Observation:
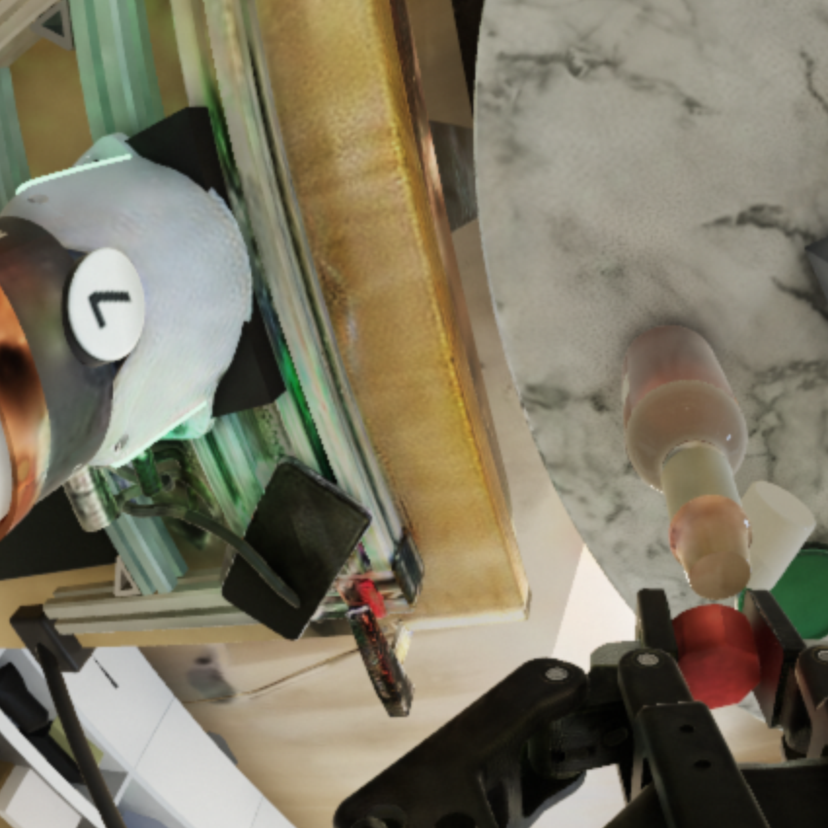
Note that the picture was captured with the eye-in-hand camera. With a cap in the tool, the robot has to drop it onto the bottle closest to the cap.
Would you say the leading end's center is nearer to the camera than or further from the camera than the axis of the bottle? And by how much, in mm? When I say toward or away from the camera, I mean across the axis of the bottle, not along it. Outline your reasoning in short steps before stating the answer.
Leading end at [706, 638], bottle at [720, 576]
Gap along the axis ≈ 20.5 mm
Pushed straight on, it lands at [698, 589]
Its miss has a component of 8.1 px further from the camera
Scale that way ≈ 2.66 px/mm
Offset = 8.1 / 2.66 = 3.0 mm
Answer: Further, 3.0 mm

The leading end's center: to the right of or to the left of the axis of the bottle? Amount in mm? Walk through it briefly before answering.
Leading end at [706, 638], bottle at [720, 576]
Gap along the axis ≈ 20.5 mm
Pushed straight on, it lands at [698, 589]
Its miss has a component of 23.7 px to the left
Scale that way ≈ 3.48 px/mm
Offset = 23.7 / 3.48 = 6.8 mm
Answer: Left, 6.8 mm

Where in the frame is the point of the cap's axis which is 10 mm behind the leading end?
[711, 666]

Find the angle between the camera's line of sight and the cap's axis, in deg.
45°

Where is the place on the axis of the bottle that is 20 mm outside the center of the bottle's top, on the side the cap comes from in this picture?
[730, 624]

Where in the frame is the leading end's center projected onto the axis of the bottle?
[730, 625]
